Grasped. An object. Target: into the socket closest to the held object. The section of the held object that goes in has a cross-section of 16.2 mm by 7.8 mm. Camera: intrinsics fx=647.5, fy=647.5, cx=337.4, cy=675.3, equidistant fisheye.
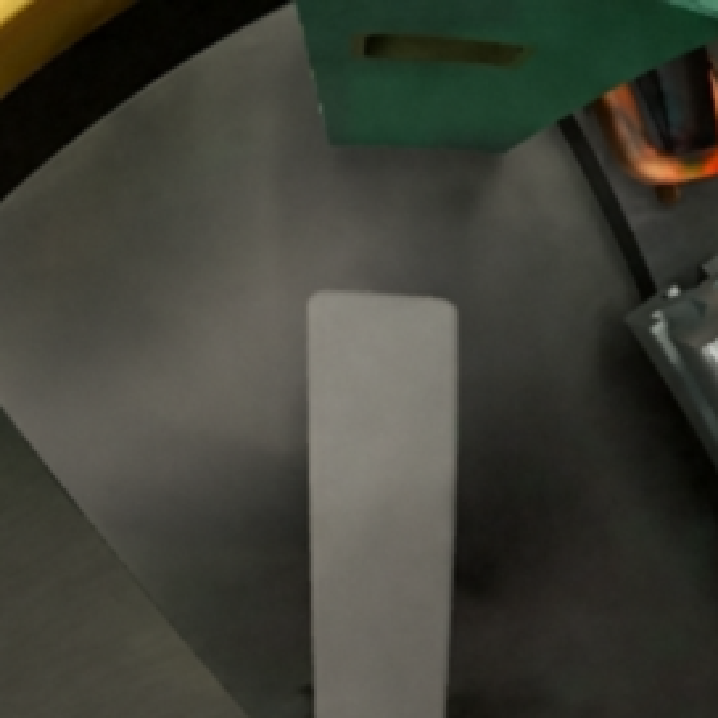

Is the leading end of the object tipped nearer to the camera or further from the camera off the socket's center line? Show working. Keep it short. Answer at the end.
If it were straight, the object would be seen about 93° from end-on
It's seen about 78° from end-on
Its back end leans 93 - 78 = 15° nearer to the camera, so its leading end points further from the camera
So: Further
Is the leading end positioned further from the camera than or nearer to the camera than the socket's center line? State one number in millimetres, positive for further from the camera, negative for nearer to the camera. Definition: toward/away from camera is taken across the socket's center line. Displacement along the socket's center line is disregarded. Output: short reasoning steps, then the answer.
Leading end at (380, 293), socket at (441, 49)
Gap along the axis ≈ 32.0 mm
Pushed straight in, it lands at (379, 29)
Its miss has a component of 18.8 px nearer to the camera
Scale that way ≈ 2.59 px/mm
Offset = 18.8 / 2.59 = 7.3 mm
So: -7.3
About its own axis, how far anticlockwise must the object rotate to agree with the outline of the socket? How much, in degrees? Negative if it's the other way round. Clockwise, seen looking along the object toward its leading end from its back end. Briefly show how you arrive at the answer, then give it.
Across its leading end, its midline runs from (310, 294) to (450, 295)
Matched to the socket, that would run from (310, 294) to (450, 296)
So it's rolled about 2° anticlockwise
So: -2
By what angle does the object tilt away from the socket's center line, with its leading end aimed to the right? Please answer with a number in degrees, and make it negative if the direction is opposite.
-1
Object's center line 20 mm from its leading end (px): (380, 467)
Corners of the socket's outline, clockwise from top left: (365, 34), (525, 46), (507, 66), (363, 57)
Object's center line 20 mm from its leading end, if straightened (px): (379, 459)
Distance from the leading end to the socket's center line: 9.9 mm
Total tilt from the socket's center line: 15°
